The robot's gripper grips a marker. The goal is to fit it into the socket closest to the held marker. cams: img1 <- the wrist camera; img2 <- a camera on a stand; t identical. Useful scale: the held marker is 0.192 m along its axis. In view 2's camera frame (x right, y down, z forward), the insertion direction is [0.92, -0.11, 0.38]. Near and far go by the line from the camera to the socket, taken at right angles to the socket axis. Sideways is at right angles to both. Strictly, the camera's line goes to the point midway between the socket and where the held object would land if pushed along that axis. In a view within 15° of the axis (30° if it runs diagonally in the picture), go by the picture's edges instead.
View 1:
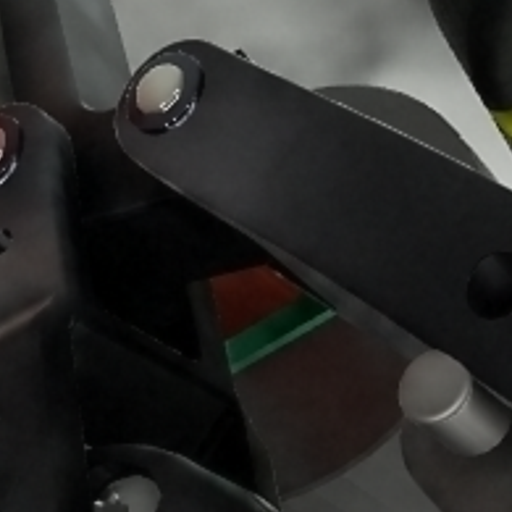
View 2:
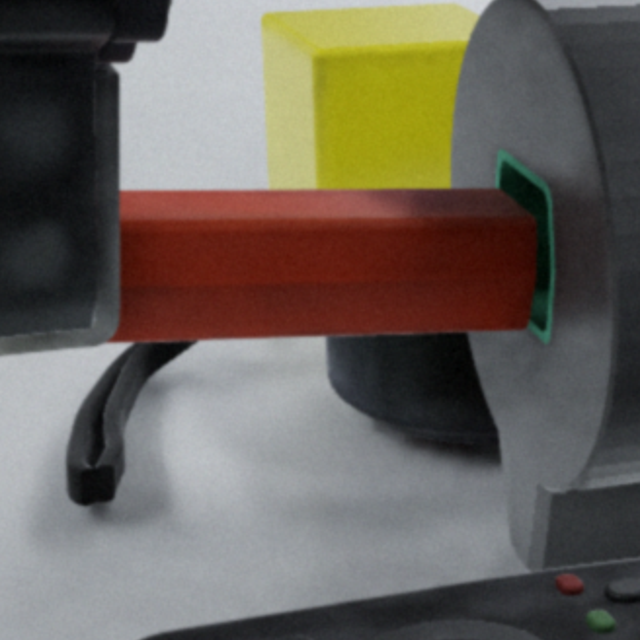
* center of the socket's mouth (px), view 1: [268, 282]
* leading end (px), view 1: [243, 280]
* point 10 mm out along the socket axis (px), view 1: [232, 252]
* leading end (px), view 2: [513, 258]
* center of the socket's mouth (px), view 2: [523, 244]
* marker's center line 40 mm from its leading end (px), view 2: [237, 263]
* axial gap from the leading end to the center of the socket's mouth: 2.5 mm
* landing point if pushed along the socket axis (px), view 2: [529, 256]
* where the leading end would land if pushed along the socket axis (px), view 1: [251, 287]

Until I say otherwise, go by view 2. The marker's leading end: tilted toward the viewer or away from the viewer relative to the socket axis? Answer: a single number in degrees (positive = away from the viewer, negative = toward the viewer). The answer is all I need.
2

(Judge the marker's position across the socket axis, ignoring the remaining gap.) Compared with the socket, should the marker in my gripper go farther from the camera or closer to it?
It should go farther from the camera.

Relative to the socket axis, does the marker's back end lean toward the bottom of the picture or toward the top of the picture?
up

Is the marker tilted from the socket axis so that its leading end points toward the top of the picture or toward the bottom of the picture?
down

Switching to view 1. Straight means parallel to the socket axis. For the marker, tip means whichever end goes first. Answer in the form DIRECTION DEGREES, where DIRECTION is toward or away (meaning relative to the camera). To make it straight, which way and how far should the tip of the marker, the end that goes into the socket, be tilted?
toward 4
